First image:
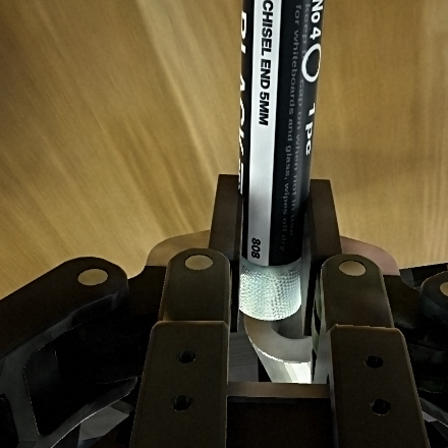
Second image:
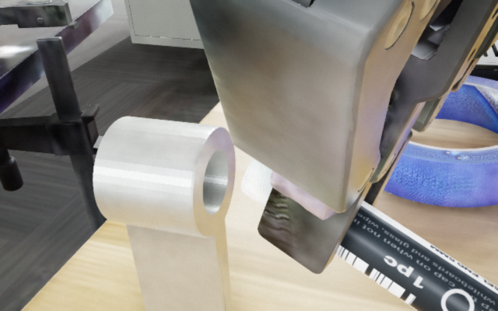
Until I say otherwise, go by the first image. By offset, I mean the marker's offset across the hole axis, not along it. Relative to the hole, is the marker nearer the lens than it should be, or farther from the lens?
Nearer
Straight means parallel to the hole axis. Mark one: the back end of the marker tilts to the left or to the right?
right
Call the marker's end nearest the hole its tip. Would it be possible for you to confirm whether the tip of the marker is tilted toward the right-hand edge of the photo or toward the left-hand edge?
It is tilted toward the left-hand edge.
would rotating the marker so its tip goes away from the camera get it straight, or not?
yes
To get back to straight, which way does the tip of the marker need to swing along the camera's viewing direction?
Away from the camera
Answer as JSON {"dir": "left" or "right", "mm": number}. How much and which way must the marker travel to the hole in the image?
{"dir": "right", "mm": 7.4}
